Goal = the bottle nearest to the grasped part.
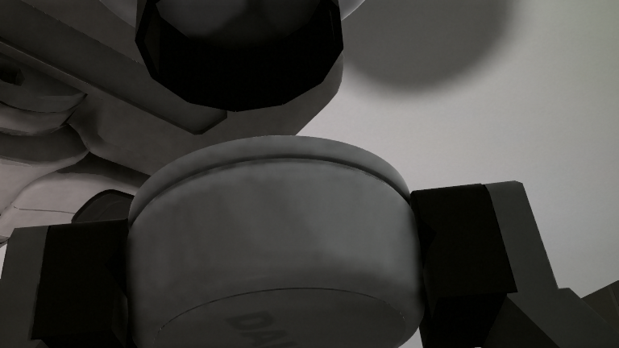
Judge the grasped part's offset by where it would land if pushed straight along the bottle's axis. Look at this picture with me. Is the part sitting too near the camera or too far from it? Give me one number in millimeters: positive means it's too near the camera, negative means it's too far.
-4 mm
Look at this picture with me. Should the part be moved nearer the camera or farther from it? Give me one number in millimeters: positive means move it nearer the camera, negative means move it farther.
+4 mm
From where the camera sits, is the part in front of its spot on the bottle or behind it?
behind
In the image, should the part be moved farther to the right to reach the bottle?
No
